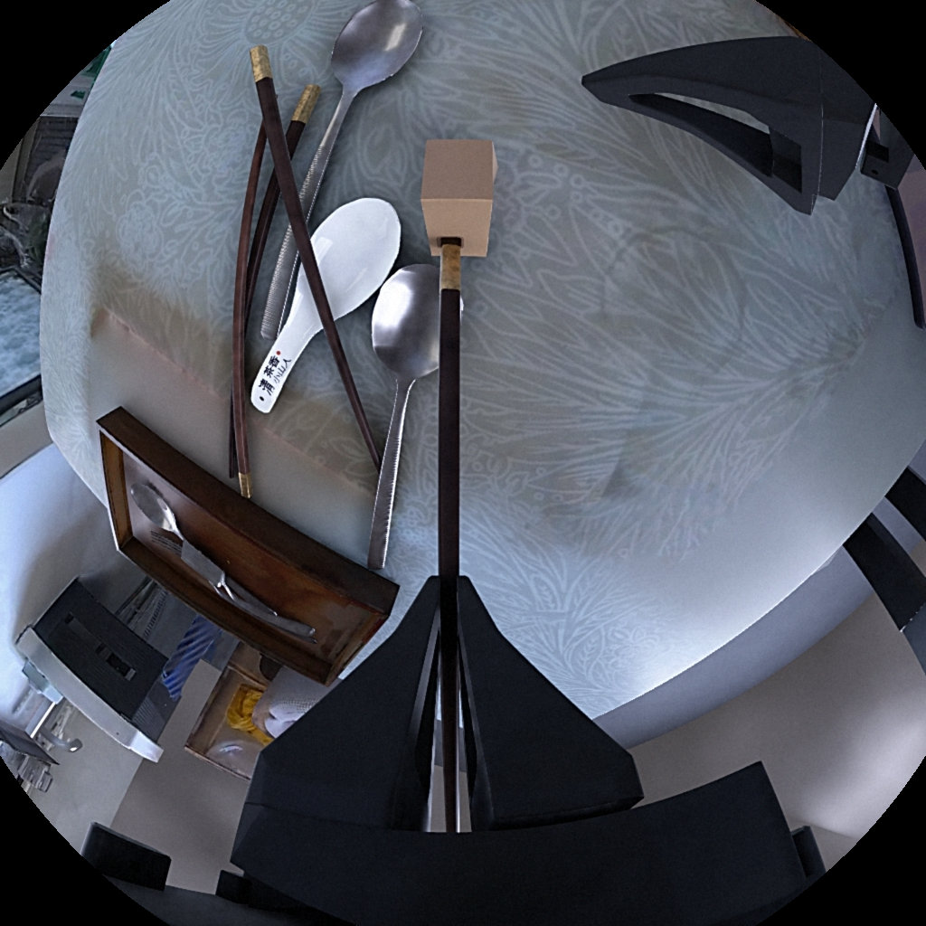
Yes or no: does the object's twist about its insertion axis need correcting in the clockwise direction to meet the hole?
No

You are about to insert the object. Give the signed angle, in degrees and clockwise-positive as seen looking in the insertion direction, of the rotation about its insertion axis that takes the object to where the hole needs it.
-9.7°

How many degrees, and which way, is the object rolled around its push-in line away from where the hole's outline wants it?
9.7° clockwise.

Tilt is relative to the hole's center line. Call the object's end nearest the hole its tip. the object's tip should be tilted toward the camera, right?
yes

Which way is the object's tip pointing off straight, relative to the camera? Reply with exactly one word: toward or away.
away
